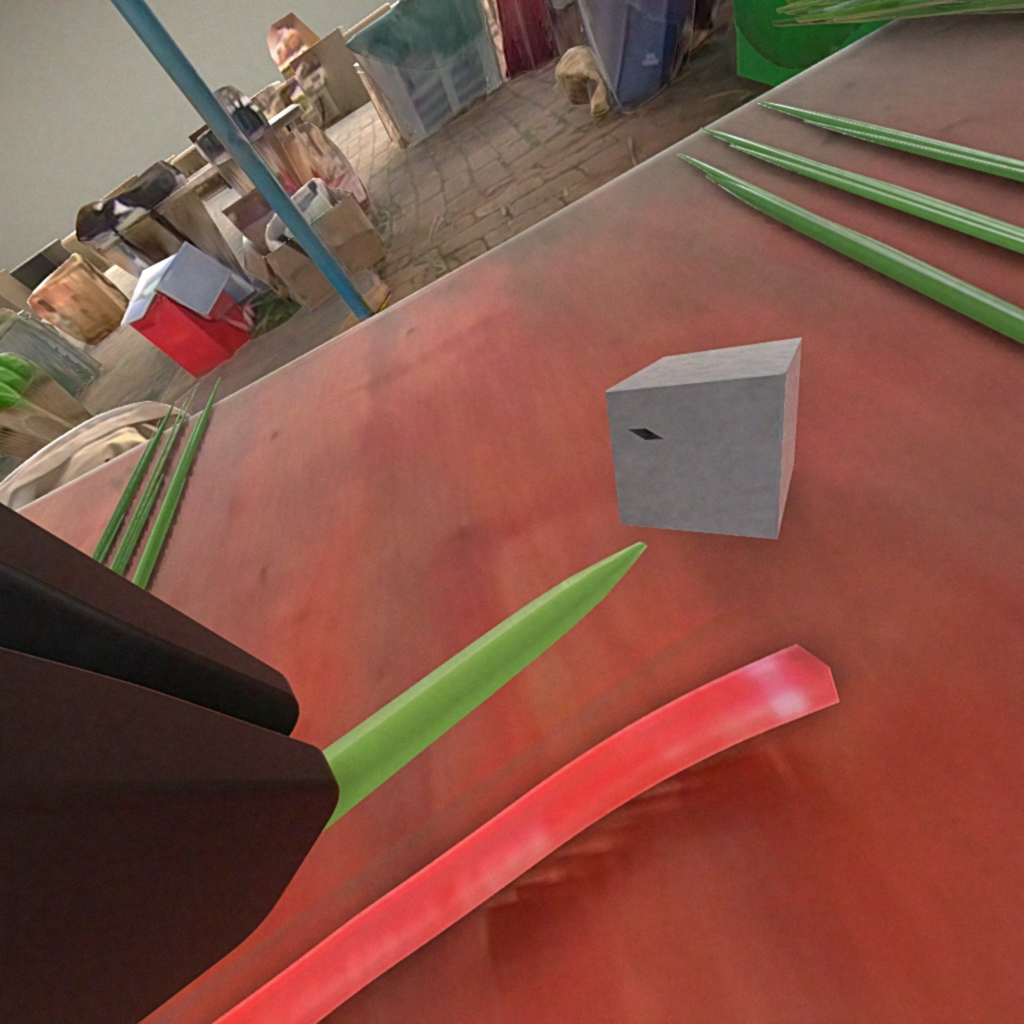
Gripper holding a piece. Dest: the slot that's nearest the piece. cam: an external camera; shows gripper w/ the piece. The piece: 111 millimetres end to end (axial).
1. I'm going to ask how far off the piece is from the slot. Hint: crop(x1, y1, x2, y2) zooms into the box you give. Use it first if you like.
crop(430, 370, 840, 780)
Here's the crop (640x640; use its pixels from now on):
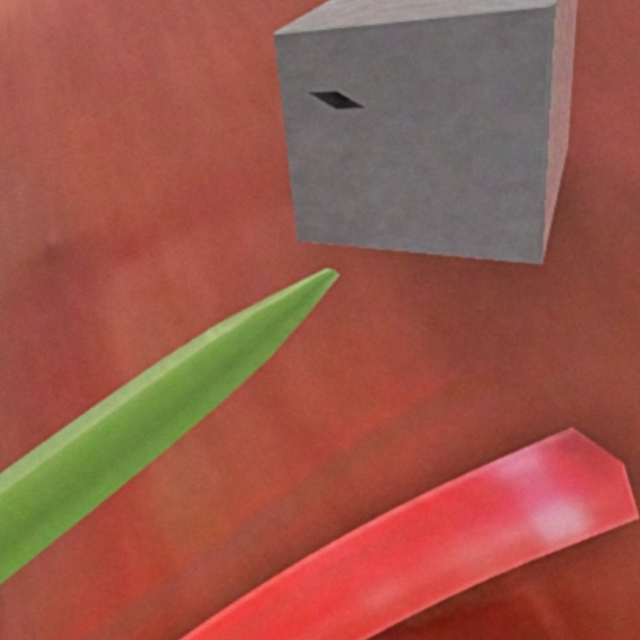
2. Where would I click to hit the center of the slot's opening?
(336, 100)
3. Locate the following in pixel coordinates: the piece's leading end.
(334, 270)
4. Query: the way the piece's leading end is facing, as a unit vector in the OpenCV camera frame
[0.75, -0.41, 0.52]
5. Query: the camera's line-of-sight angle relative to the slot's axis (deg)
25
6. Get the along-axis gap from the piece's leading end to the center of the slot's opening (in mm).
26
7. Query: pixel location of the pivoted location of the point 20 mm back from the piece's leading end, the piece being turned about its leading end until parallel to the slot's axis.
(239, 410)
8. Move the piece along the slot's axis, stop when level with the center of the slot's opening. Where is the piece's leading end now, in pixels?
(406, 164)
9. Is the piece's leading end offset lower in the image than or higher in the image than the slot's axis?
Lower
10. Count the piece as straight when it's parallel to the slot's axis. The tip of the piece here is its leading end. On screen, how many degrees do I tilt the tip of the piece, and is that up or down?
4°, down
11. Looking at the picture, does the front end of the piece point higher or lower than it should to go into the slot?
higher
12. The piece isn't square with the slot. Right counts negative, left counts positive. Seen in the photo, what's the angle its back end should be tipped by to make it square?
-15°
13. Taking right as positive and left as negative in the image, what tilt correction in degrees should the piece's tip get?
-15°
